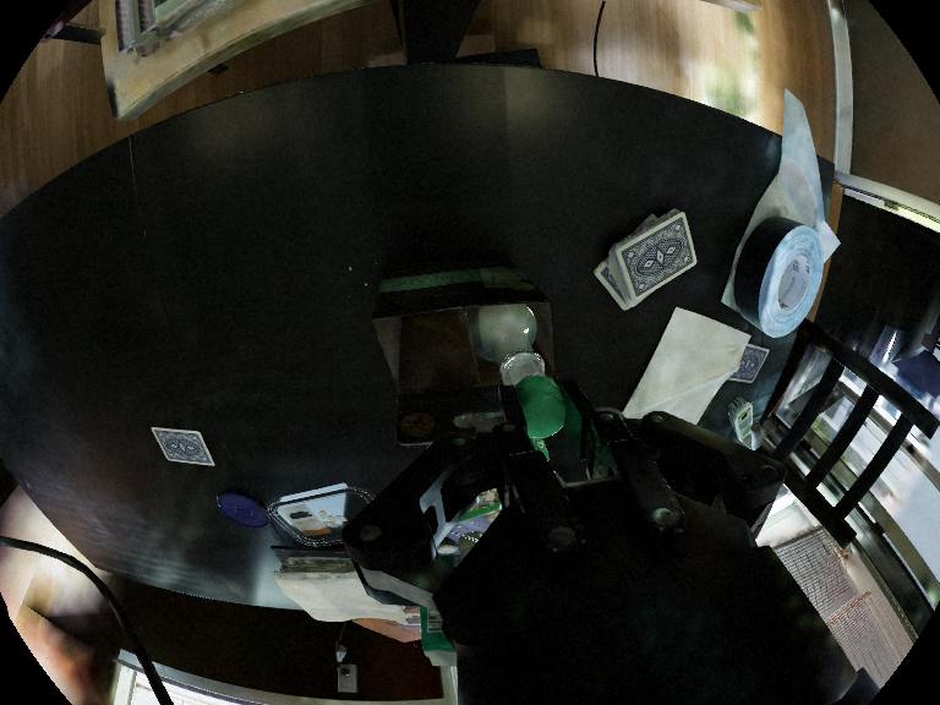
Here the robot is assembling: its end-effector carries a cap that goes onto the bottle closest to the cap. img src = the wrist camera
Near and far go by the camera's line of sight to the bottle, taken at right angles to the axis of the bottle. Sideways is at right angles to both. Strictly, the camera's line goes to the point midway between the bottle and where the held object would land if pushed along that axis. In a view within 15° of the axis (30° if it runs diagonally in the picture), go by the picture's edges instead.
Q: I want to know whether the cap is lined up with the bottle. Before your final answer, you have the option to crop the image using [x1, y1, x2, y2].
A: [460, 310, 590, 440]
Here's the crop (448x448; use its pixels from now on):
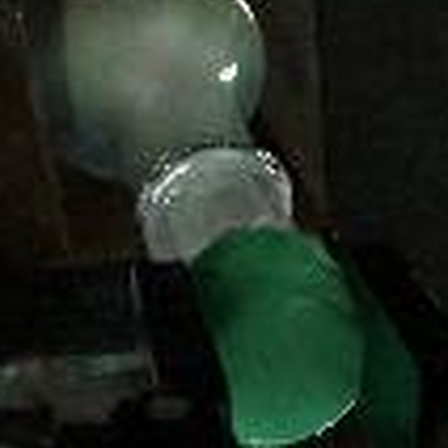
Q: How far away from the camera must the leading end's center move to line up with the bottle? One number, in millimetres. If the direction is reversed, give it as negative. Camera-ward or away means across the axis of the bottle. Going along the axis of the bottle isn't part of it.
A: 4.1
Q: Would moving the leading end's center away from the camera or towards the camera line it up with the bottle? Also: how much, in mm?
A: 4.1 mm away
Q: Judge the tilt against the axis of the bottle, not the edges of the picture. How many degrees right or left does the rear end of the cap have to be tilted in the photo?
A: 4° right.
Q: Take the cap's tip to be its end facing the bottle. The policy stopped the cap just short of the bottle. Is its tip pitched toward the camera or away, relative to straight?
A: Its tip is pitched away from the camera.
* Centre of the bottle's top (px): [242, 271]
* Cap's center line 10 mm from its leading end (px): [270, 341]
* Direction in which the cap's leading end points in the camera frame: [-0.03, -0.43, 0.90]
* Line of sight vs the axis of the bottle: 40°
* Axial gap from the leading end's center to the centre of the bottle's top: 12.6 mm
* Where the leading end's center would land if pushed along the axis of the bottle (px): [234, 252]
